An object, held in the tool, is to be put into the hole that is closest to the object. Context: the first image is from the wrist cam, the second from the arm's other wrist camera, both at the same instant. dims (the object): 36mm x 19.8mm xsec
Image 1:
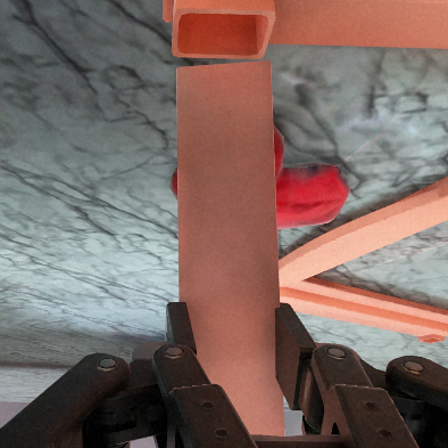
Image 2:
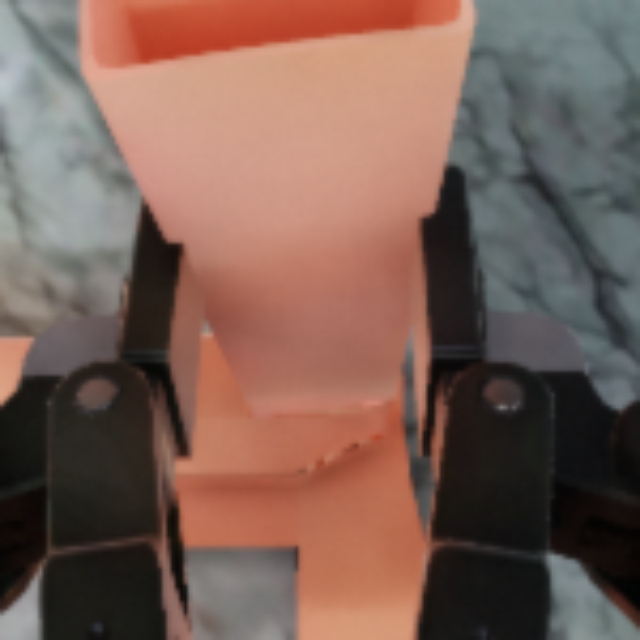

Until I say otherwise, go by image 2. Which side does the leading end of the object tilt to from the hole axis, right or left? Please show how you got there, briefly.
Leading end at [319, 369]
50 mm back along its center line: [311, 308]
If it were straight, that would be at [322, 372]
The difference has a component of 10.0 px left
At about 5.11 px/mm, that's 10.0 / 5.11 = 2.0 mm
Its back end leans asin(2.0 / 50) = 2° that way, so its leading end points right
=> Right
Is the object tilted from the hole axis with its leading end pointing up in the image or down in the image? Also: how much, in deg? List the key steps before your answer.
Leading end at [319, 369]
50 mm back along its center line: [311, 308]
If it were straight, that would be at [322, 372]
The difference has a component of 63.7 px up in the image
At about 5.1 px/mm, that's 63.7 / 5.1 = 12.5 mm
Its back end leans asin(12.5 / 50) = 14° that way, so its leading end points down in the image
=> 14° down
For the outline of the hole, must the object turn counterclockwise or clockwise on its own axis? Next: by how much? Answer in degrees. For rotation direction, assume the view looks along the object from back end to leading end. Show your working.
Across its leading end, its midline runs from [247, 379] to [391, 360]
Matched to the hole, that would run from [247, 370] to [392, 368]
So it's rolled about 7° counterclockwise
=> 7° clockwise
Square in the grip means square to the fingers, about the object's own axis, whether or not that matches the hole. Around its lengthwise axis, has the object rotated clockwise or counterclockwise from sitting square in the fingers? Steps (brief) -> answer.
Across its leading end, its midline runs from [247, 379] to [391, 360]
Square in the fingers, that would run from [247, 370] to [392, 369]
So it's rolled about 8° counterclockwise
=> Counterclockwise
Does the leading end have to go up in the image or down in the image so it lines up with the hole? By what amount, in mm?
0.4 mm down
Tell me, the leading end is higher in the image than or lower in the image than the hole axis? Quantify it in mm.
0.4 mm higher
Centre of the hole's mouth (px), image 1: [221, 35]
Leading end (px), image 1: [222, 77]
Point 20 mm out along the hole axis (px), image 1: [222, 72]
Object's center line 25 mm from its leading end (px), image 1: [223, 137]
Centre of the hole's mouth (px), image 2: [318, 370]
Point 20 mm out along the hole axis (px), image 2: [318, 371]
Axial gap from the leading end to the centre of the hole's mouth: 22.5 mm
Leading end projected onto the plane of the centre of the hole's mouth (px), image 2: [319, 369]
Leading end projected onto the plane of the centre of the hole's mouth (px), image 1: [220, 36]
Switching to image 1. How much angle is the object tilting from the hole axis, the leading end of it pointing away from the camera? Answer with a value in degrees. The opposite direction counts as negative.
-15
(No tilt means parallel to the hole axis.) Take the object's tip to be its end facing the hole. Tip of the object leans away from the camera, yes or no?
No
